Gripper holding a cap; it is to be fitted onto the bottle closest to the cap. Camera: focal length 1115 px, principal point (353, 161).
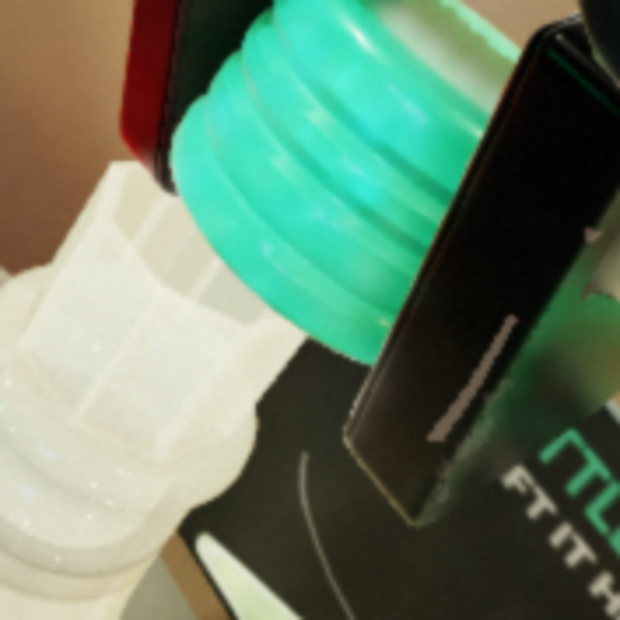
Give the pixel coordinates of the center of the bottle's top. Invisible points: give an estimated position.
(214, 242)
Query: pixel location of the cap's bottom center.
(320, 244)
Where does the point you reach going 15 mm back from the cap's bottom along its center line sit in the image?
(451, 82)
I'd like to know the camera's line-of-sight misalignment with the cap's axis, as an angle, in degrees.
65.5°
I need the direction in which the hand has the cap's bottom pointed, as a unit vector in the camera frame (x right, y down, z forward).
[-0.58, 0.74, 0.34]
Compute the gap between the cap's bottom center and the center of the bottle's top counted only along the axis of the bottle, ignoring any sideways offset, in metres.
0.009 m
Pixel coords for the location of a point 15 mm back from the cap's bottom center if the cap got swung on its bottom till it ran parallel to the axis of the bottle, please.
(441, 80)
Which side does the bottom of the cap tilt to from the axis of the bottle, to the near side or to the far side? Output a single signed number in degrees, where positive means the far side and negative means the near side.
-4.6
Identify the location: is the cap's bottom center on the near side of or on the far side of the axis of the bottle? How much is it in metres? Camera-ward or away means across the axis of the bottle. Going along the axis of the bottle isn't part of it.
near side, 0.006 m
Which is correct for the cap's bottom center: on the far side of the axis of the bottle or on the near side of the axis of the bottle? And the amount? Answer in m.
near side, 0.006 m
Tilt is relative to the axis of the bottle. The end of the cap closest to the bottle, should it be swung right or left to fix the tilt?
It should be swung right.
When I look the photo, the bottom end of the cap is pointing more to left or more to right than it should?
left
